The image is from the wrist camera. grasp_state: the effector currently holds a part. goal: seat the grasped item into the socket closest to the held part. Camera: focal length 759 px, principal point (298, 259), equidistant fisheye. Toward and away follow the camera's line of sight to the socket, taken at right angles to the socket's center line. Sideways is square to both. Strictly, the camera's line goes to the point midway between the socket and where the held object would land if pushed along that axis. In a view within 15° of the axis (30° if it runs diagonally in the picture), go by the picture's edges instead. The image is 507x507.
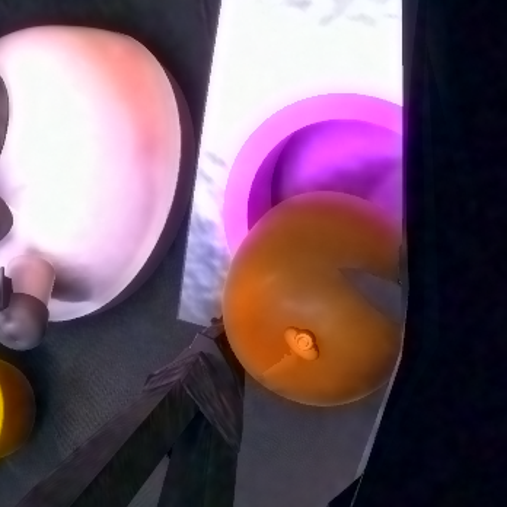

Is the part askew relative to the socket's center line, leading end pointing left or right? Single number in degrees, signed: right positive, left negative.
0
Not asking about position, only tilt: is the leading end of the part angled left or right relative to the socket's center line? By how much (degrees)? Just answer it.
0°
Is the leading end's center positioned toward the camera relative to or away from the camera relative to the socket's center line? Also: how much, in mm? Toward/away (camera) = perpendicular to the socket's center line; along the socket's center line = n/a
14.3 mm away
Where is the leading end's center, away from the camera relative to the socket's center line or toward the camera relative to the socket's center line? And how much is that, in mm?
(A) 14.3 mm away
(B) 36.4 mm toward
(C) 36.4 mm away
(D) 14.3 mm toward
A
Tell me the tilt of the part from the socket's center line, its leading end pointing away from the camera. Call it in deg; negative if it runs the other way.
0
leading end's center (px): (336, 283)
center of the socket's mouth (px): (350, 224)
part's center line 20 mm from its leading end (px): (316, 318)
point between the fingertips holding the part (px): (326, 275)
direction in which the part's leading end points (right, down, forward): [0.25, -0.34, 0.91]
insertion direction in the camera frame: [0.25, -0.34, 0.91]
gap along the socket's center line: 0.4 mm
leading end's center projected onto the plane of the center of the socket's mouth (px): (336, 282)
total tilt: 0°
